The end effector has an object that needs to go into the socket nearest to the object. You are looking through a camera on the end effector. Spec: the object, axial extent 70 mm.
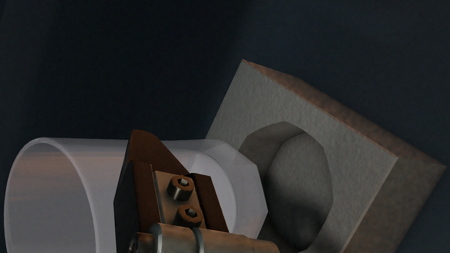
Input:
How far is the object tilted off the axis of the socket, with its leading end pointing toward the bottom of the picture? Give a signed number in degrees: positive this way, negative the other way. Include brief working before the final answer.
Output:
Leading end at (225, 199)
50 mm back along its center line: (108, 221)
If it were straight, that would be at (107, 194)
The difference has a component of 27.5 px toward the bottom of the picture
At about 3.45 px/mm, that's 27.5 / 3.45 = 8.0 mm
Its tail end leans asin(8.0 / 50) = 9° that way, so its leading end points toward the top of the picture
Answer: -9
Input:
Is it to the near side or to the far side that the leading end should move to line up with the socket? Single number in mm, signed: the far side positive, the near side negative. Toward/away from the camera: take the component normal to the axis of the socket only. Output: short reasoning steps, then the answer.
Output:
Leading end at (225, 199), socket at (275, 188)
Gap along the axis ≈ 3.1 mm
Pushed straight in, it lands at (230, 199)
Its miss has a component of 43.5 px to the far side
Scale that way ≈ 2.12 px/mm
Offset = 43.5 / 2.12 = 20.5 mm
Answer: -20.5
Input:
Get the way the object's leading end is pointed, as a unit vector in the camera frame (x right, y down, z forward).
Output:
[0.68, -0.03, 0.73]
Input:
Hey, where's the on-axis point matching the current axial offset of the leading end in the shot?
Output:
(269, 188)
